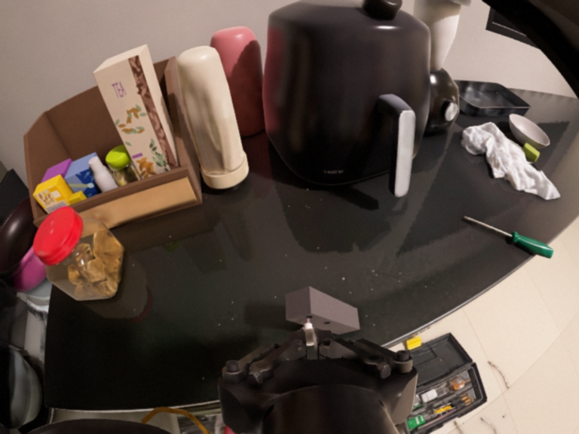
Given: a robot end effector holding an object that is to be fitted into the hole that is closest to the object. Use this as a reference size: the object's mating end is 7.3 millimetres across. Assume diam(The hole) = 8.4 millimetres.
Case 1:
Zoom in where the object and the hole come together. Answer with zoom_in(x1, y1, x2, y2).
zoom_in(260, 270, 360, 370)
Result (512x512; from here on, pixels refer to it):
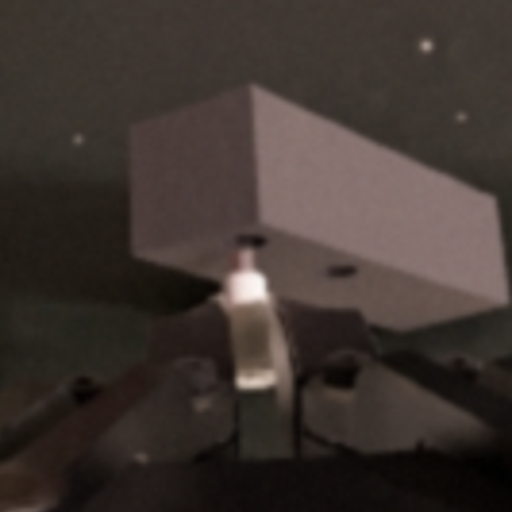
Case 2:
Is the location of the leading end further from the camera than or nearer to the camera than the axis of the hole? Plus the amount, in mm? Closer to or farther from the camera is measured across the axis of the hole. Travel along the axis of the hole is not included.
Can't tell exactly from this view: somewhere between 3.0 mm nearer and 7.0 mm further. I'd look again from closer, or from another side.
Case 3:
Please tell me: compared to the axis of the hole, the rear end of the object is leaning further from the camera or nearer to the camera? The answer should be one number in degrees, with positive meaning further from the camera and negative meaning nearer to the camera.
-7
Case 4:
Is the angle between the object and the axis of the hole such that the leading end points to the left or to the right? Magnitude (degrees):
0 degrees
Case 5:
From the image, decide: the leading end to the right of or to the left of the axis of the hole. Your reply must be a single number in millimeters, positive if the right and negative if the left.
-0.3
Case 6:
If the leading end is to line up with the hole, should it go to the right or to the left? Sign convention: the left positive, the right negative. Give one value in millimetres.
-0.3
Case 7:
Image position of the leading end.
(242, 251)
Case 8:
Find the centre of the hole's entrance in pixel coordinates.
(243, 242)
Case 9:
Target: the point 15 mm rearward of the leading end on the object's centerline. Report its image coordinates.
(246, 332)
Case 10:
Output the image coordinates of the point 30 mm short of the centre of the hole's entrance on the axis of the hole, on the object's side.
(252, 412)
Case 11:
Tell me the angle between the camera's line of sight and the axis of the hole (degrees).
73
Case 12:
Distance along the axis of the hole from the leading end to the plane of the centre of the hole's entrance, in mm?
1.5 mm
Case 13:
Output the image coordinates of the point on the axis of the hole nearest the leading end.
(243, 251)
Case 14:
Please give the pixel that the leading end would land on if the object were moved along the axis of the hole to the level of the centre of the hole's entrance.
(241, 243)
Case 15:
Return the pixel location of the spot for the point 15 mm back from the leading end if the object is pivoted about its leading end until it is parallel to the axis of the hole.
(246, 335)
